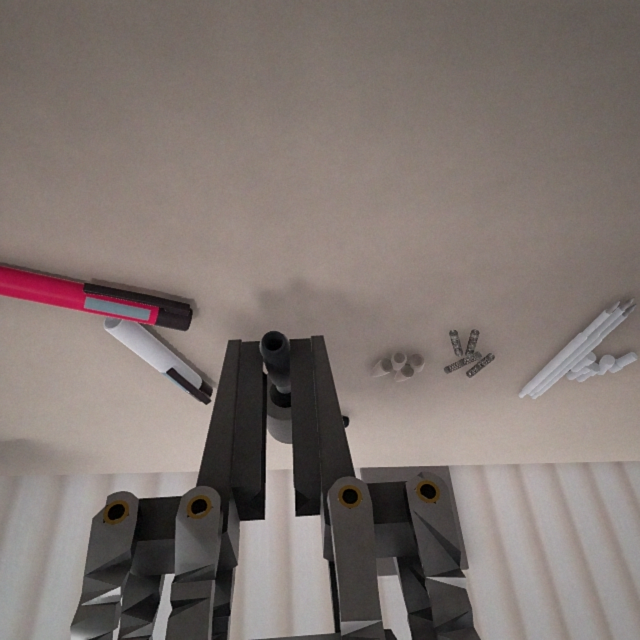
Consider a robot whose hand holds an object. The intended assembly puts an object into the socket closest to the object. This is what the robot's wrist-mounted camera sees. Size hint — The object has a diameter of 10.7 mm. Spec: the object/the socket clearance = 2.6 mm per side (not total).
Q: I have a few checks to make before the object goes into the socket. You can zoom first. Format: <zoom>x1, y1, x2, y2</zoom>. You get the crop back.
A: <zoom>210, 300, 390, 480</zoom>
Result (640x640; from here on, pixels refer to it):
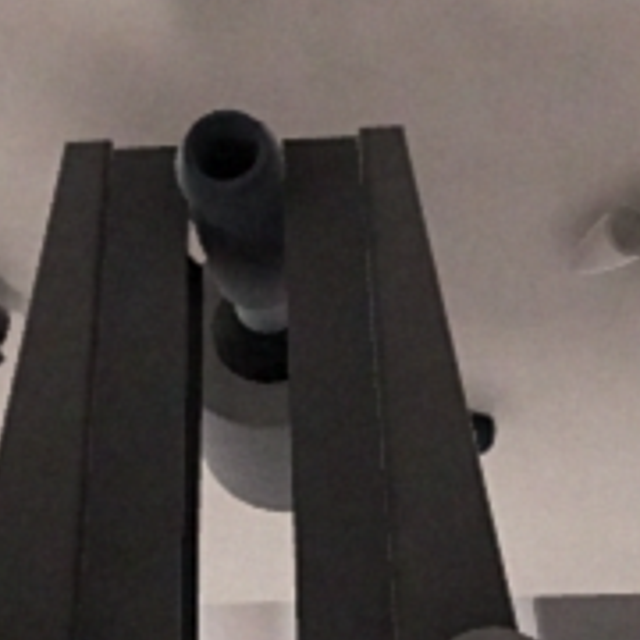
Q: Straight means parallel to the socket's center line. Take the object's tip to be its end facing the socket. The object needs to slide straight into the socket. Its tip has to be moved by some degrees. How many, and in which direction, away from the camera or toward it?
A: 9.3 degrees, toward the camera.
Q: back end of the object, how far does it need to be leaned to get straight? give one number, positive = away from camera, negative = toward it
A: +9.3°
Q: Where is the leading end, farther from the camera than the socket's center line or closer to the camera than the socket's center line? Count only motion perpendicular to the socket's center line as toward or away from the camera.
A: Closer
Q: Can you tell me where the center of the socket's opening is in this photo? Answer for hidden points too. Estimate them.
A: (270, 327)
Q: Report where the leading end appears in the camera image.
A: (268, 300)
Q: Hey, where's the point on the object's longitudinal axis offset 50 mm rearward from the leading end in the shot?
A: (226, 151)
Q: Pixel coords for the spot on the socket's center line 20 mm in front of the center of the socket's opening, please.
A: (255, 259)
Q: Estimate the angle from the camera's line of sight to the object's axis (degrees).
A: 16.7 degrees
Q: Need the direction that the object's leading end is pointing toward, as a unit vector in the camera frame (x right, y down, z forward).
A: [0.01, 0.41, 0.91]
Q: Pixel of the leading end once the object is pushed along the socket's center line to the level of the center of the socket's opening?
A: (283, 371)
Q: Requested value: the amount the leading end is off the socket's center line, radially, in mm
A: 6.7 mm
